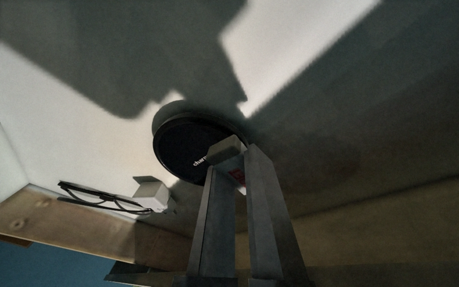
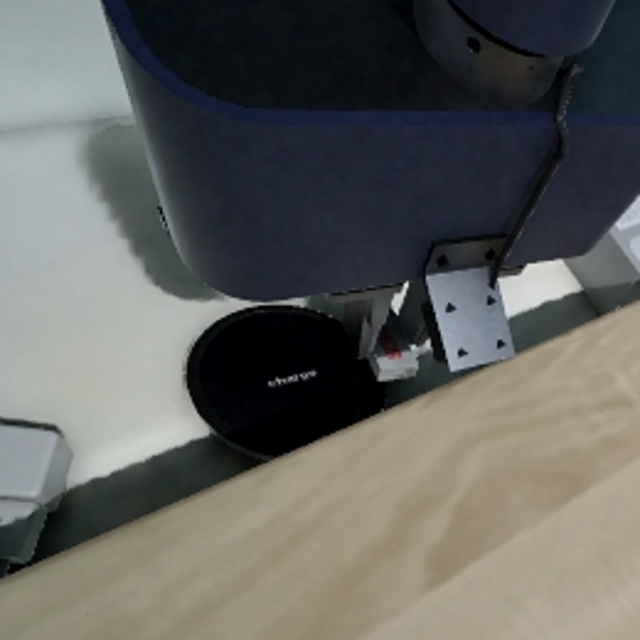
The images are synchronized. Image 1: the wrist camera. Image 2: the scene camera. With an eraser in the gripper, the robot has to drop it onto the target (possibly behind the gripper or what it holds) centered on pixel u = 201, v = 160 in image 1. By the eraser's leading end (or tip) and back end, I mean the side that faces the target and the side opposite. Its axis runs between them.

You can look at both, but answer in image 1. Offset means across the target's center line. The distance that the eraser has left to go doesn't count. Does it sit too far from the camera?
No.

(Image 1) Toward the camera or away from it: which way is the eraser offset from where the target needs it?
Toward

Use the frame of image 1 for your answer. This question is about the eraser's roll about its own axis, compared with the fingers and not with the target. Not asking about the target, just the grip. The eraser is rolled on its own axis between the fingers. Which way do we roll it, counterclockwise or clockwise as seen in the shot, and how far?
Counterclockwise, 3°

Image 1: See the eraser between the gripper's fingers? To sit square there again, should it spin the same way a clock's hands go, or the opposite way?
It should spin the opposite way to a clock's hands, by 3°.

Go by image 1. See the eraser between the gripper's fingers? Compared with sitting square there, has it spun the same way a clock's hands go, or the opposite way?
It has spun the same way as a clock's hands, by 3°.

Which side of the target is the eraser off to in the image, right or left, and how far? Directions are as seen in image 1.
Right, 28.3 mm

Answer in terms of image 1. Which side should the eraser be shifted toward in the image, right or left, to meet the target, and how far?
Left, 28.3 mm

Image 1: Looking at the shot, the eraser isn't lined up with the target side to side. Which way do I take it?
Left

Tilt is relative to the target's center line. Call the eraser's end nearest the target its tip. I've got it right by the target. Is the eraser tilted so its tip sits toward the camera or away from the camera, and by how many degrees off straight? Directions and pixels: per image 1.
Tip away from the camera, 4°

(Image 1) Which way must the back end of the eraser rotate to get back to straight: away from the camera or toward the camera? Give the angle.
Away from the camera, 4°
